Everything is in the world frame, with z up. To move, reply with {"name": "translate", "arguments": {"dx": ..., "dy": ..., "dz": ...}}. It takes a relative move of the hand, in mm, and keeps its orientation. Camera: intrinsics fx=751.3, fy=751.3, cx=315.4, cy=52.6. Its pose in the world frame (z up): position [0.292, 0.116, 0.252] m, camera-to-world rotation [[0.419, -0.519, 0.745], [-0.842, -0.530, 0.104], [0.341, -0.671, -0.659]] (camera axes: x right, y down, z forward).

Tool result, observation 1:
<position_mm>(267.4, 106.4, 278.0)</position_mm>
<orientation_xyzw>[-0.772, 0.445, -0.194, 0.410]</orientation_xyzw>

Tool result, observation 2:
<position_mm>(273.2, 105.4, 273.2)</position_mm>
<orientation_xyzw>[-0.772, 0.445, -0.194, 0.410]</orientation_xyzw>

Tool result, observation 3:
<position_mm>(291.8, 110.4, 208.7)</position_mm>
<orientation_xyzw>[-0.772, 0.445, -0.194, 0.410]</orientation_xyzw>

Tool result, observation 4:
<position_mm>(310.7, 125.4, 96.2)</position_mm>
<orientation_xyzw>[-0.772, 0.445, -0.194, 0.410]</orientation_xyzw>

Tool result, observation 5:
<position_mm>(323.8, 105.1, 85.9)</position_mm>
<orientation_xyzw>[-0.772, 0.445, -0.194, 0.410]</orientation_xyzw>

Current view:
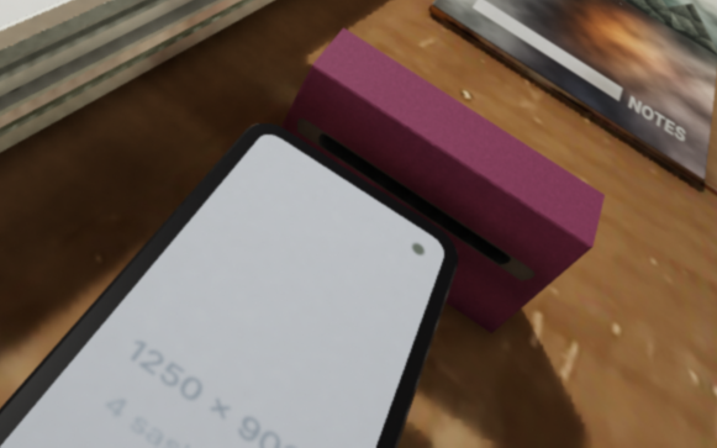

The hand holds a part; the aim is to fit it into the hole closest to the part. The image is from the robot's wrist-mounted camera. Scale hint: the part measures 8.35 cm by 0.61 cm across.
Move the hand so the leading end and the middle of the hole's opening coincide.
{"name": "translate", "arguments": {"dx": 20.3, "dy": -21.2, "dz": -14.2}}

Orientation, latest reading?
[-0.772, 0.445, -0.194, 0.410]

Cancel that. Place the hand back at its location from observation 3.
{"name": "translate", "arguments": {"dx": -32.0, "dy": 5.3, "dz": 122.8}}
